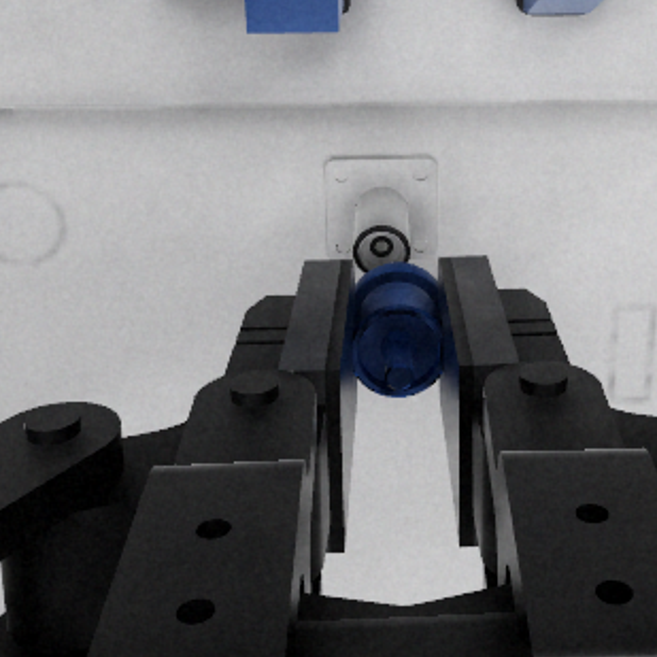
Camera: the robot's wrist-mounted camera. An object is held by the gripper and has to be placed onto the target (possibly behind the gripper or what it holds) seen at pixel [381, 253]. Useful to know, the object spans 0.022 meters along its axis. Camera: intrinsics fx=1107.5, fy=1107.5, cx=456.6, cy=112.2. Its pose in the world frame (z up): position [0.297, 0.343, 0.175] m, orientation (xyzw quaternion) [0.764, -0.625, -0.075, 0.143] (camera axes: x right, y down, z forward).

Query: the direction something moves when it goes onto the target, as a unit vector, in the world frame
[0.00, 0.00, -1.00]

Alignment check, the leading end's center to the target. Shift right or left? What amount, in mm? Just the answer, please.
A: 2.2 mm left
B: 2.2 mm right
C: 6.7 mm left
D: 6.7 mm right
A

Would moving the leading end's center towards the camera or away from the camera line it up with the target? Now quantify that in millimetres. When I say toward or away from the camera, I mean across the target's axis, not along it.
Towards, 7.1 mm

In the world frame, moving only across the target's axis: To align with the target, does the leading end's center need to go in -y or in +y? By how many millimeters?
+y, 3.6 mm

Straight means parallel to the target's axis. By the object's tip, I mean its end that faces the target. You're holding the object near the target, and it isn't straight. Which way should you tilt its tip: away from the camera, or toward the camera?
toward

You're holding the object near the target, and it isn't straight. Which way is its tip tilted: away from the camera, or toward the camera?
away

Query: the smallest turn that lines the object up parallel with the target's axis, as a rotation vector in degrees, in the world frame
[1, -5, 0]

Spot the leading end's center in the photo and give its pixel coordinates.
(397, 307)

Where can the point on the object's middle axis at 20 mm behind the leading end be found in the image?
(398, 369)

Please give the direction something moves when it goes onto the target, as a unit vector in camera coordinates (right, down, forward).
[-0.06, -0.31, 0.95]

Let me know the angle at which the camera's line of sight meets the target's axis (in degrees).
25.5 degrees

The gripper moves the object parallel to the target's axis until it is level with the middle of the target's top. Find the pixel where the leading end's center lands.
(397, 296)

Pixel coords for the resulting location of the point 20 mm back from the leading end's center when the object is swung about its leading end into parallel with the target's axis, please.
(399, 383)

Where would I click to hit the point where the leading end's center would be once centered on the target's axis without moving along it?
(381, 263)
